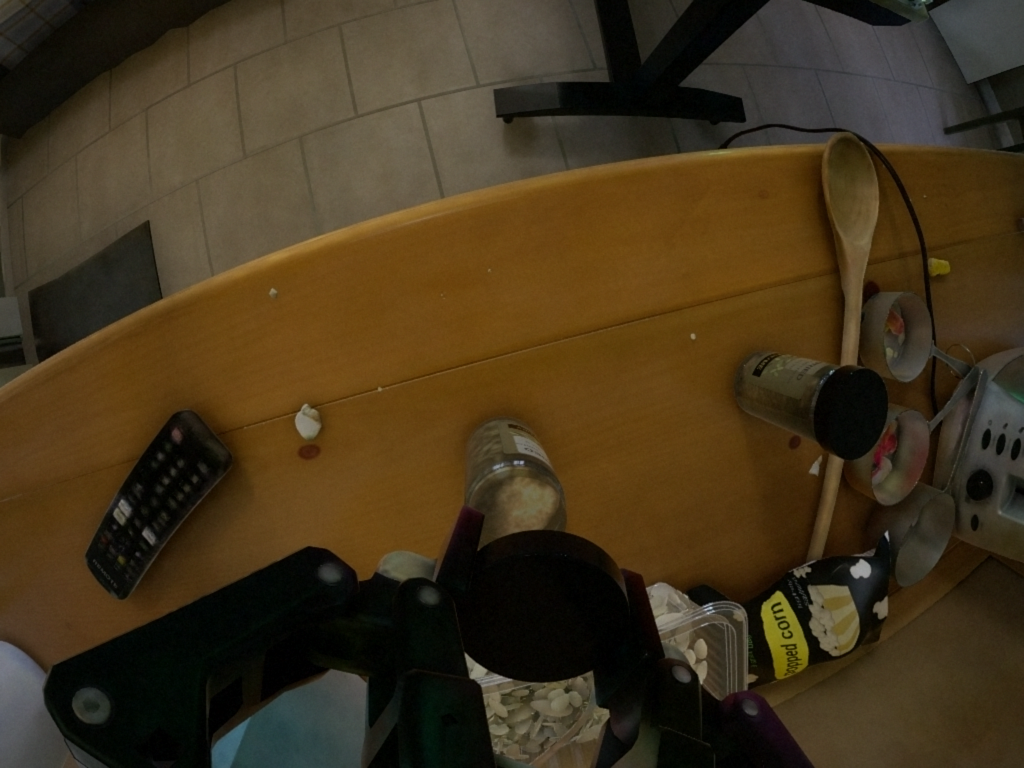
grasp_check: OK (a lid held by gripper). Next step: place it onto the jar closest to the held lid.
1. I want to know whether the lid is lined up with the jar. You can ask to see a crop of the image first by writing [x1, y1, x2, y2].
[390, 400, 730, 740]
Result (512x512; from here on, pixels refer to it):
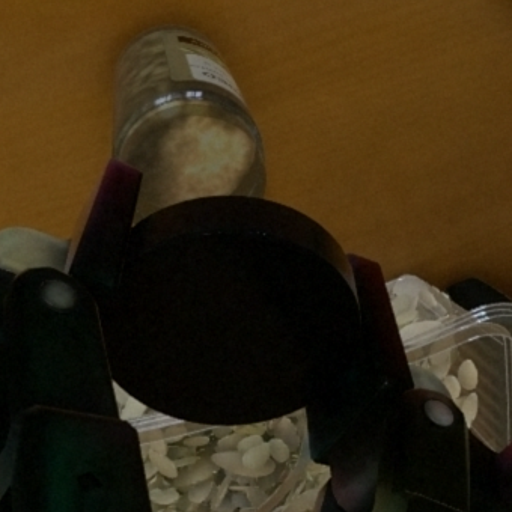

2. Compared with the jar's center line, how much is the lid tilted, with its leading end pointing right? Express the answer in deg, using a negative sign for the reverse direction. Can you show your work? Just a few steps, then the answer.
Leading end at [227, 300]
10 mm back along its center line: [226, 339]
If it were straight, that would be at [236, 336]
The difference has a component of 10.3 px left
At about 6.35 px/mm, that's 10.3 / 6.35 = 1.6 mm
Its back end leans asin(1.6 / 10) = 9° that way, so its leading end points right
Final answer: 9

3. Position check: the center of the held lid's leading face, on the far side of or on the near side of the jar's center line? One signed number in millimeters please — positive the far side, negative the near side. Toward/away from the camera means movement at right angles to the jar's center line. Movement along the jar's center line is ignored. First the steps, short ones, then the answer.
Leading end at [227, 300], jar at [193, 184]
Gap along the axis ≈ 53.8 mm
Pushed straight on, it lands at [194, 168]
Its miss has a component of 15.4 px to the near side
Scale that way ≈ 3.7 px/mm
Offset = 15.4 / 3.7 = 4.2 mm
Final answer: -4.2

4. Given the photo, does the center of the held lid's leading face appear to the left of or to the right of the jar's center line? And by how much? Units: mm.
Right, 1.1 mm

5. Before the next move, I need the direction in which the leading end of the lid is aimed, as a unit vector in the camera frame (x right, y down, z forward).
[0.07, -0.22, 0.97]

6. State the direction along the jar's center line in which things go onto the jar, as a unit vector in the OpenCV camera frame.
[-0.09, -0.17, 0.98]

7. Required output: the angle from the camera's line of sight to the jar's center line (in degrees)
27°

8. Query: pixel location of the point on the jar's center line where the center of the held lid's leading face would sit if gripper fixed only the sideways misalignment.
[225, 320]
